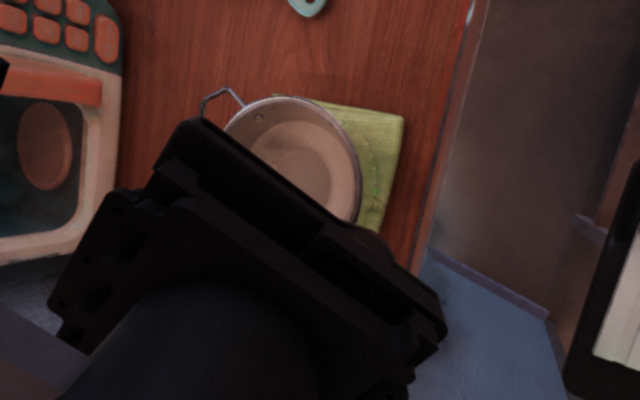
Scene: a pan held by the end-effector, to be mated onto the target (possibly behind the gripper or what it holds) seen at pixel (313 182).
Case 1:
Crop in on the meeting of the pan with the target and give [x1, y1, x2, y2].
[150, 0, 500, 350]
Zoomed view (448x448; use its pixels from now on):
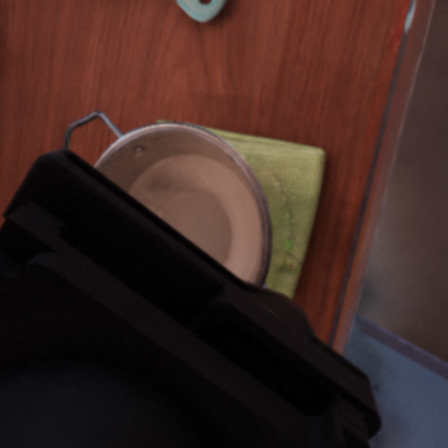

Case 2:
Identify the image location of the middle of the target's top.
[209, 233]

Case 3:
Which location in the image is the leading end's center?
[194, 233]

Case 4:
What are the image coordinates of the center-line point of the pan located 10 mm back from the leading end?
[184, 234]

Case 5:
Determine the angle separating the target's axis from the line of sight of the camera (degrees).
26

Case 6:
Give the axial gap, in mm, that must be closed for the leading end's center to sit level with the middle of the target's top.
30.0 mm

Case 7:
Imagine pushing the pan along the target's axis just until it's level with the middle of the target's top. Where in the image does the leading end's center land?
[220, 231]

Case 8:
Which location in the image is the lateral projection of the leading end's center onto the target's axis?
[182, 235]

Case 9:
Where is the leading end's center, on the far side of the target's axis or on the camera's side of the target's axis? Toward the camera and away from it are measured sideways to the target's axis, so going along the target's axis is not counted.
camera's side

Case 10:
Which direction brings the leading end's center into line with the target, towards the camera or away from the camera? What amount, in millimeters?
6.8 mm away

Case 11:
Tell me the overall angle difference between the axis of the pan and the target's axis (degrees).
1
